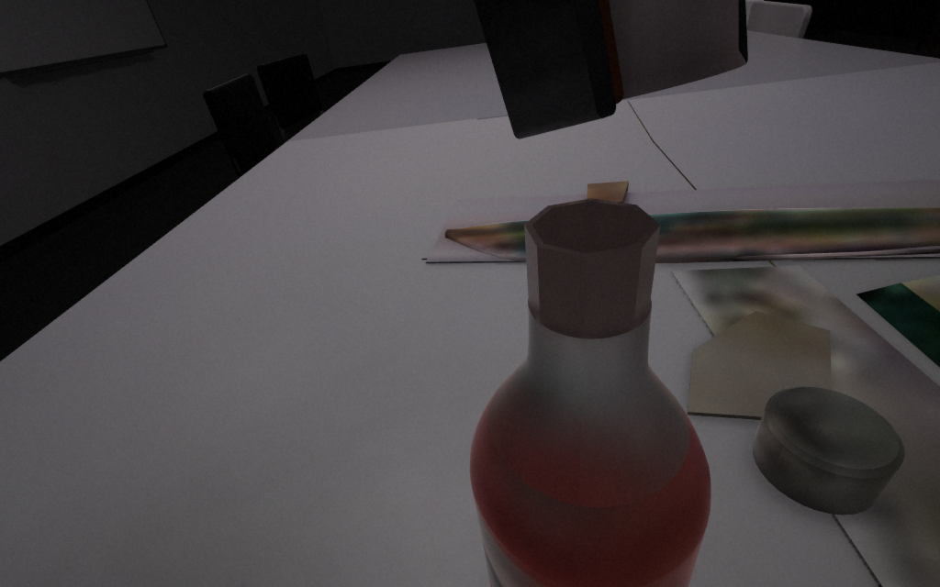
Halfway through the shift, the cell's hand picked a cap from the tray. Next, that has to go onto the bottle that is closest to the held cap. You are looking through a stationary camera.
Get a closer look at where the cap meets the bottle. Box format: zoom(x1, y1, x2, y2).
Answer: zoom(430, 0, 860, 430)
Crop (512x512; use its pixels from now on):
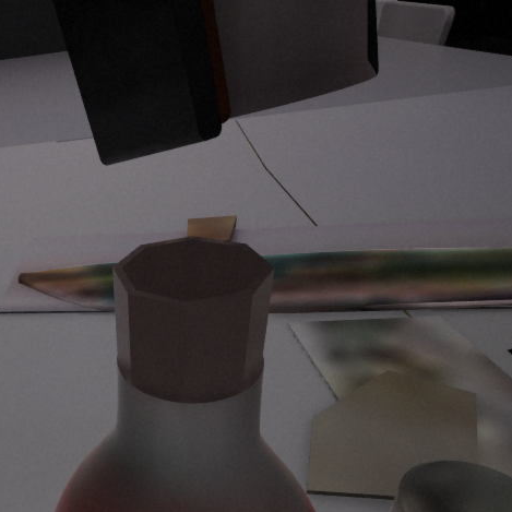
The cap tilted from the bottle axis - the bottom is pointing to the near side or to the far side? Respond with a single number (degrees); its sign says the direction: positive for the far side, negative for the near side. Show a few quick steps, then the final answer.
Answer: If it were straight, the cap would be seen about 79° from end-on
It's seen about 87° from end-on
Its back end leans 87 - 79 = 8° to the far side, so its bottom points to the near side
Answer: -8
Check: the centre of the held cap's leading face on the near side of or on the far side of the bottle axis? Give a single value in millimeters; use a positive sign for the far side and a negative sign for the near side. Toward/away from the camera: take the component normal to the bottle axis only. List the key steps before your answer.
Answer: Bottom at (241, 106), bottle at (190, 267)
Gap along the axis ≈ 22.2 mm
Pushed straight on, it lands at (229, 255)
Its miss has a component of 12.1 px to the far side
Scale that way ≈ 2.77 px/mm
Offset = 12.1 / 2.77 = 4.4 mm
Answer: 4.4
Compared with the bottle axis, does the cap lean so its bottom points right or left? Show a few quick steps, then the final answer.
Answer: Bottom at (241, 106)
10 mm back along its center line: (233, 23)
If it were straight, that would be at (247, 20)
The difference has a component of 13.7 px left
At about 8.35 px/mm, that's 13.7 / 8.35 = 1.6 mm
Its back end leans asin(1.6 / 10) = 9° that way, so its bottom points right
Answer: Right
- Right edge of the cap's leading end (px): (373, 74)
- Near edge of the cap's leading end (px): (242, 115)
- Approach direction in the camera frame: [0.12, 0.82, 0.56]
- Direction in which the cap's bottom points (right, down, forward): [0.24, 0.89, 0.39]
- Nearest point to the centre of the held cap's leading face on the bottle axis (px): (196, 116)
